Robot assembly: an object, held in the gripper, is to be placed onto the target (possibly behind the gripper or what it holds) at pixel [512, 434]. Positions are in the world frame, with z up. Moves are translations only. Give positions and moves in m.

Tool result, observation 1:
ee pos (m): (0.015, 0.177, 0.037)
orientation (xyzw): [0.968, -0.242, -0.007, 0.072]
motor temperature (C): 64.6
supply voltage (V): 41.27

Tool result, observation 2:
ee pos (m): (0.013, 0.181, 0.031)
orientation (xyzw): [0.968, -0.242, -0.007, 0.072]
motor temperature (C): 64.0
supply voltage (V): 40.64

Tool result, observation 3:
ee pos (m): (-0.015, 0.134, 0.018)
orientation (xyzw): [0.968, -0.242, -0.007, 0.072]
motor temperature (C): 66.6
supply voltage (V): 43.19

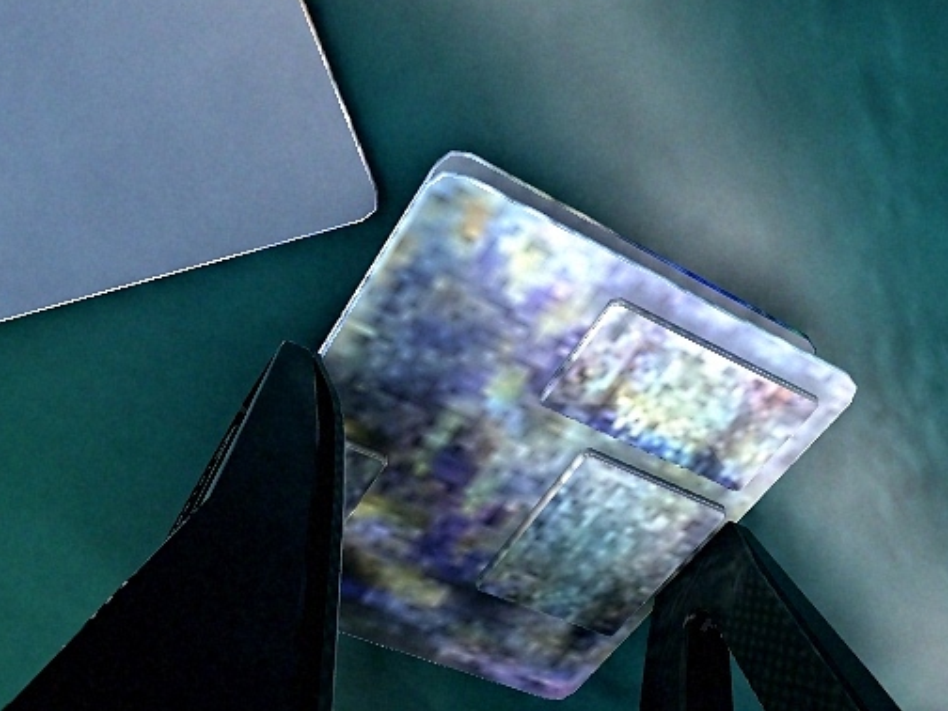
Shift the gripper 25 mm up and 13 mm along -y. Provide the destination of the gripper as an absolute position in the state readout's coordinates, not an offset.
(-0.015, 0.121, 0.043)
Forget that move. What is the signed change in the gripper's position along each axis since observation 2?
(-0.028, -0.047, -0.013)
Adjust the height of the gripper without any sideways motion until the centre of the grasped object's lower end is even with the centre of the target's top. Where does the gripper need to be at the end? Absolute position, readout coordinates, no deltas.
(-0.015, 0.134, 0.004)
